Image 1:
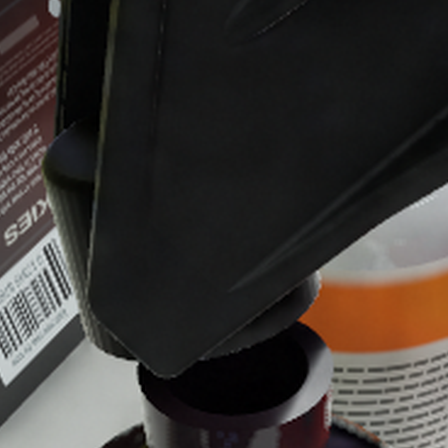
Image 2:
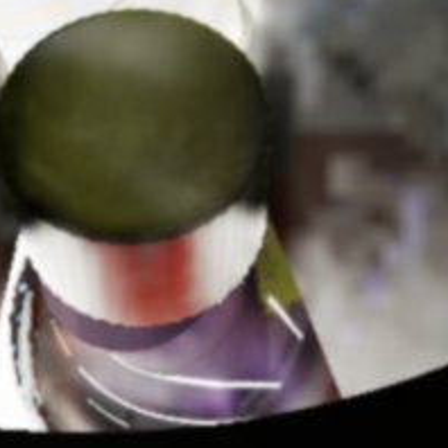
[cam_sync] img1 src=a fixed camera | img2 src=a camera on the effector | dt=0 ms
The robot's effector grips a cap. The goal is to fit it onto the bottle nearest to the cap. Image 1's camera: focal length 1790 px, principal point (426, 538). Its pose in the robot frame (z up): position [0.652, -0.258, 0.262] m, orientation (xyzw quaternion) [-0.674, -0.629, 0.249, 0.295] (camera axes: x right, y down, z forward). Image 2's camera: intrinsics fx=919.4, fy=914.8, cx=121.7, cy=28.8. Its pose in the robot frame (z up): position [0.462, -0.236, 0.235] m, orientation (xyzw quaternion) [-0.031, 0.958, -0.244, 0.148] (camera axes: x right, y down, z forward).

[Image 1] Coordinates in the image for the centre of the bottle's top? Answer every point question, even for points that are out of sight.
(235, 366)
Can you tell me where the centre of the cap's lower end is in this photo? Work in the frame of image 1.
(202, 304)
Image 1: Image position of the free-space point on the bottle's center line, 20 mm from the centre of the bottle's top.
(228, 218)
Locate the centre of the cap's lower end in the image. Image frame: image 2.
(142, 209)
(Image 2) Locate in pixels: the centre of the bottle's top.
(129, 253)
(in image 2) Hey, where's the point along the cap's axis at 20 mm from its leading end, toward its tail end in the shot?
(131, 110)
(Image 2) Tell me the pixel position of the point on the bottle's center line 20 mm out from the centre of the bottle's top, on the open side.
(75, 198)
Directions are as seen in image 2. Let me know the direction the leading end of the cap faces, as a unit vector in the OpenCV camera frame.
[0.07, 0.62, 0.79]
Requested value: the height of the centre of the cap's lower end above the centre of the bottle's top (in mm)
7 mm
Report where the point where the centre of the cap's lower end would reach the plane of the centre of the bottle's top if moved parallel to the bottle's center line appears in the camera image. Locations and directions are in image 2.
(156, 226)
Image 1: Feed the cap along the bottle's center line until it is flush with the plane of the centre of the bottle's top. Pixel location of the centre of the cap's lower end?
(206, 351)
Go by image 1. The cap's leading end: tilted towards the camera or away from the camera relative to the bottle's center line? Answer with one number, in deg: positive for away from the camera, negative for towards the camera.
-10.7
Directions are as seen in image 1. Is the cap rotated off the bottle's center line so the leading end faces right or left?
right
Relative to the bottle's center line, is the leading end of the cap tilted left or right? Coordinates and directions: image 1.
right
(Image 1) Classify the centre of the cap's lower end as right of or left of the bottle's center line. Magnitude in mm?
left, 3 mm
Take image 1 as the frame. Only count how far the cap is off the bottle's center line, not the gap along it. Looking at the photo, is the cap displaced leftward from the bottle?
Yes
